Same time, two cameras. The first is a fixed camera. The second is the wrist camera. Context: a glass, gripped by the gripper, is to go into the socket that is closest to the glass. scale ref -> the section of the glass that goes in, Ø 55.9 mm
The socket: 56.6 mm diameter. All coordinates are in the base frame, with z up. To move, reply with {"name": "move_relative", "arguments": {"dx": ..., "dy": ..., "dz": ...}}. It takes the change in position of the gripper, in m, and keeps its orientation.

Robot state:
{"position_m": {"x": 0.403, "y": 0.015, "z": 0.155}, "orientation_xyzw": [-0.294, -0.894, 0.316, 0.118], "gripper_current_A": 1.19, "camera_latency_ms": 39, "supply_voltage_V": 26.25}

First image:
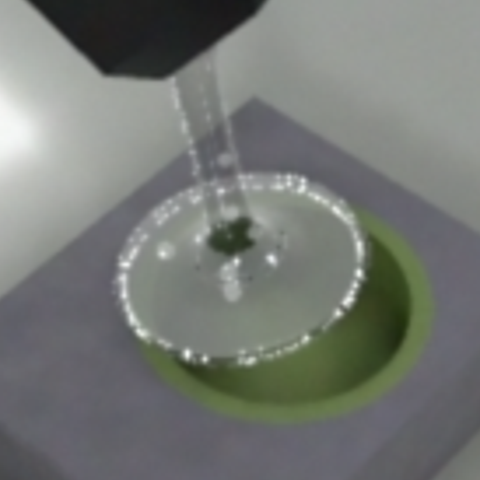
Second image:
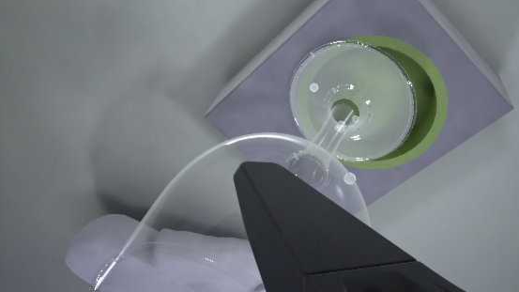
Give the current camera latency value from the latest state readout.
39 ms
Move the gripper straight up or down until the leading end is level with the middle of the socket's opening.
{"name": "move_relative", "arguments": {"dx": 0.000, "dy": 0.000, "dz": -0.006}}
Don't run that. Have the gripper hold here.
{"name": "move_relative", "arguments": {"dx": 0.000, "dy": 0.000, "dz": 0.000}}
